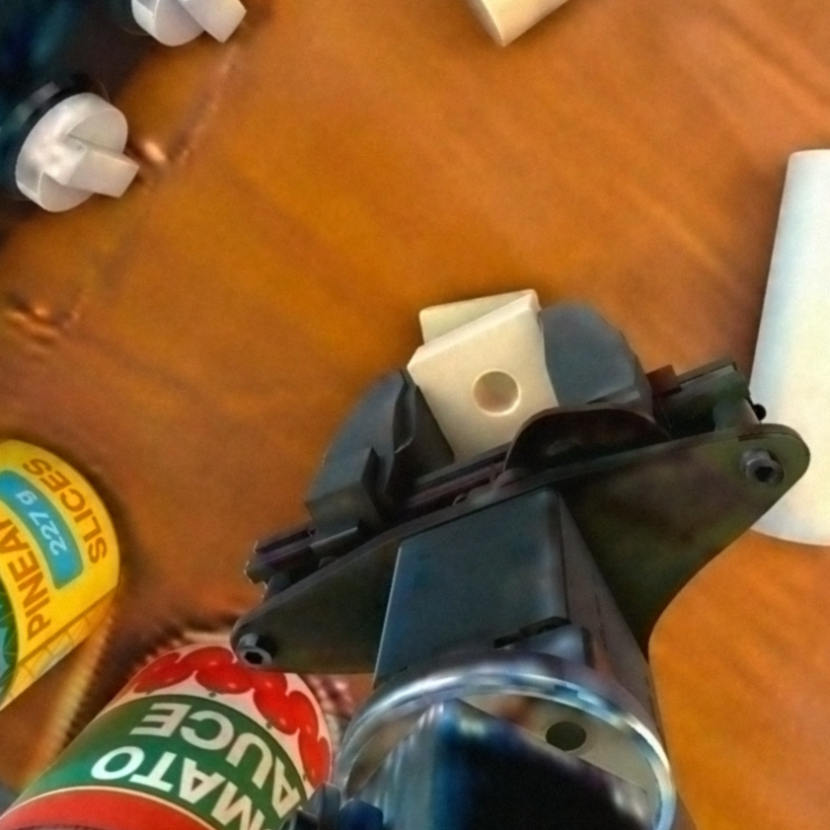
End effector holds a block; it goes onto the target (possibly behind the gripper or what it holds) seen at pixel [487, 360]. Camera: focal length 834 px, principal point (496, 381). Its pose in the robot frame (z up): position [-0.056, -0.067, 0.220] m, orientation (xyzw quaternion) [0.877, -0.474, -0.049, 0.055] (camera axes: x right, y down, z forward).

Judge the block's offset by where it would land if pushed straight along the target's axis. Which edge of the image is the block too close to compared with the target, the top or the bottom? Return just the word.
bottom

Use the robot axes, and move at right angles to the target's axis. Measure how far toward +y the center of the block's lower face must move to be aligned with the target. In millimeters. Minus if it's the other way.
4.4

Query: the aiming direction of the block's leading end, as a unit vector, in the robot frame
[0.18, 0.06, -0.98]

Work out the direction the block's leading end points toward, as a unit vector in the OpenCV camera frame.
[0.08, -0.32, 0.94]

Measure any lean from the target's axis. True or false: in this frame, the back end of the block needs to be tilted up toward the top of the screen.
True

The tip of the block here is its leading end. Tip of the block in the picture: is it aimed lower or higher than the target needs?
higher

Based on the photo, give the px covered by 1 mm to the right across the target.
4.1

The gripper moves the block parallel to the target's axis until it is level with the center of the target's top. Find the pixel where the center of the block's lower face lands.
(502, 370)

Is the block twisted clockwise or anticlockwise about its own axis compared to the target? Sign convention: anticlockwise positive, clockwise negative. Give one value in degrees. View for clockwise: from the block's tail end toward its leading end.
17

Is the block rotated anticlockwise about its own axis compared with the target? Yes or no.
yes

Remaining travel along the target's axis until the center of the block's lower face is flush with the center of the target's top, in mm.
Hard to tell when looking along the axis: about 3 to 25 mm. A look from the side would settle it.

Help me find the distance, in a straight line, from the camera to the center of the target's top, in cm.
20.6 cm

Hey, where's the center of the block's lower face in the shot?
(501, 374)

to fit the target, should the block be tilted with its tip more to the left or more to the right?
left

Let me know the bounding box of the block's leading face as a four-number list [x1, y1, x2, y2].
[415, 291, 587, 451]

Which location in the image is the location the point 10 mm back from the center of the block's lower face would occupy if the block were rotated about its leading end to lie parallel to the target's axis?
(500, 380)

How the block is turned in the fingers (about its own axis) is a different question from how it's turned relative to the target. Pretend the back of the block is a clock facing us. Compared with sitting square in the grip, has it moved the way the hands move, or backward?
It has moved backward, 3°.

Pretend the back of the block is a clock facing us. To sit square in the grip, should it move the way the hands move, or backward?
It should move the way the hands move, 3°.

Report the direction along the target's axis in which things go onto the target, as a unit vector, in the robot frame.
[0.00, 0.00, -1.00]

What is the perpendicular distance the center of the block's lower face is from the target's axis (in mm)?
4.4

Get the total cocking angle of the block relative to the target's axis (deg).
11
